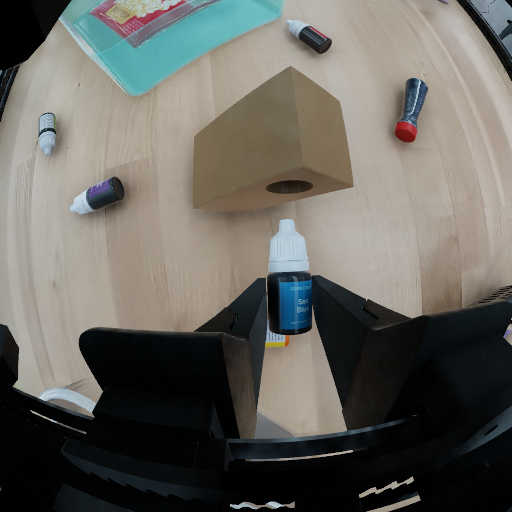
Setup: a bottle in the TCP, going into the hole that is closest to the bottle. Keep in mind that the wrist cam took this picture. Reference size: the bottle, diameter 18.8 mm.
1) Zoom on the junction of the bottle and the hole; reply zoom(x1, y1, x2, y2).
zoom(140, 130, 400, 390)
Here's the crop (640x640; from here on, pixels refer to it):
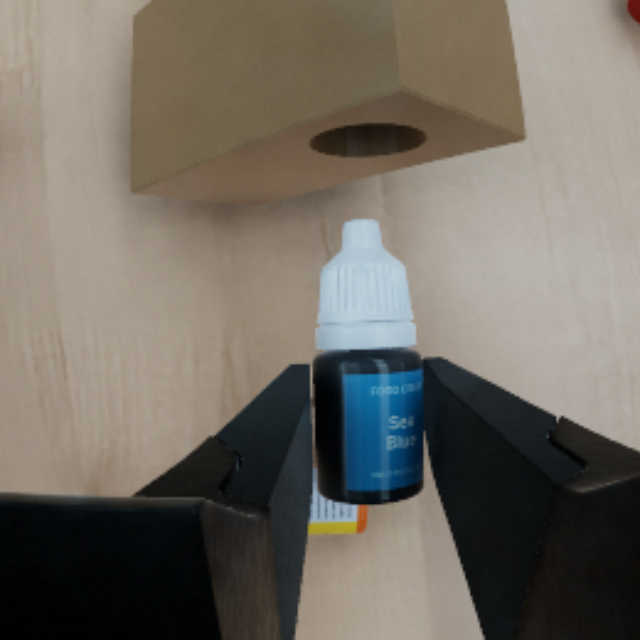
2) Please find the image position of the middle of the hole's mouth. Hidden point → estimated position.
[368, 141]
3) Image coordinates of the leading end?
[360, 221]
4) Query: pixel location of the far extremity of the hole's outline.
[368, 156]
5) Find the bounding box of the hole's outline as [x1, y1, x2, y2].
[308, 123, 426, 156]
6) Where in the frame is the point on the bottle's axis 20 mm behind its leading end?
[366, 337]
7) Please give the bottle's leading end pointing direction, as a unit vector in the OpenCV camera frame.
[-0.04, -1.00, 0.02]
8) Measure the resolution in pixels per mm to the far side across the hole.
1.5
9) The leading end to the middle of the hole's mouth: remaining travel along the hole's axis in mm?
15.2 mm
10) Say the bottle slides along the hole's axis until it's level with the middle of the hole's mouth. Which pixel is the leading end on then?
[355, 137]
